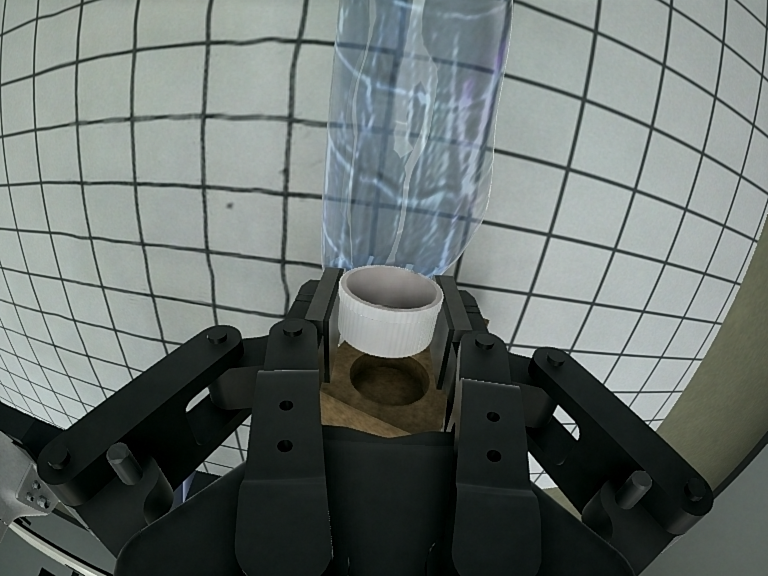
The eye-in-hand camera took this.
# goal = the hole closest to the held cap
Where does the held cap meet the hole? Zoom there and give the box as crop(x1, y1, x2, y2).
crop(230, 220, 490, 480)
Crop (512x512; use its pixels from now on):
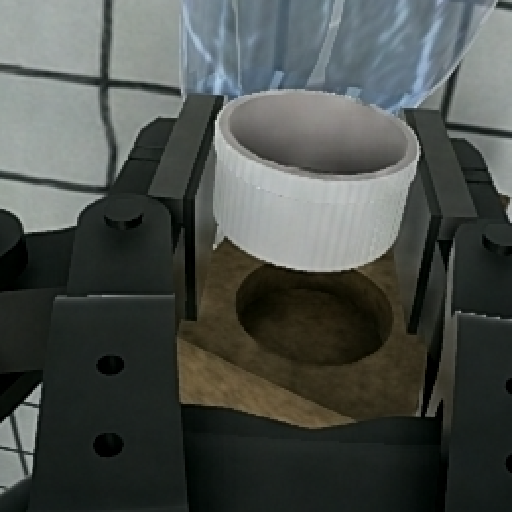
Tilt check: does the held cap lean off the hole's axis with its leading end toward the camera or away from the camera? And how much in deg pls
4 degrees toward
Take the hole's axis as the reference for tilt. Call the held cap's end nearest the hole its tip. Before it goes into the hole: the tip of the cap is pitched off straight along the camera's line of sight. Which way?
Toward the lens
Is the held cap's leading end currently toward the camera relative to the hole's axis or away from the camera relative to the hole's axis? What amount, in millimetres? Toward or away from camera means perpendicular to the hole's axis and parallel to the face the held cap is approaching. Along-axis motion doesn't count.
9.8 mm toward
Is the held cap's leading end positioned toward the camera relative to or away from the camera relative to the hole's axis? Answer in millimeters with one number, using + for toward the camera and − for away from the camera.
9.8
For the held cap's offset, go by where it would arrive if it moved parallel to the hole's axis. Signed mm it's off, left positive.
4.7 mm
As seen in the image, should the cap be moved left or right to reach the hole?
Right
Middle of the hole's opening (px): (315, 307)
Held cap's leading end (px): (305, 218)
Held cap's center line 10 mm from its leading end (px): (313, 166)
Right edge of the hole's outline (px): (393, 320)
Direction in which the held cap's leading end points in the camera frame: [-0.13, 0.89, 0.43]
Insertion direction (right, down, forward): [-0.13, 0.86, 0.49]
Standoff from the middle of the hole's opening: 28.5 mm
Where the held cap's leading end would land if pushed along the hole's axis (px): (285, 337)
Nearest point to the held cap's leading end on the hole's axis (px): (337, 191)
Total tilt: 4 degrees
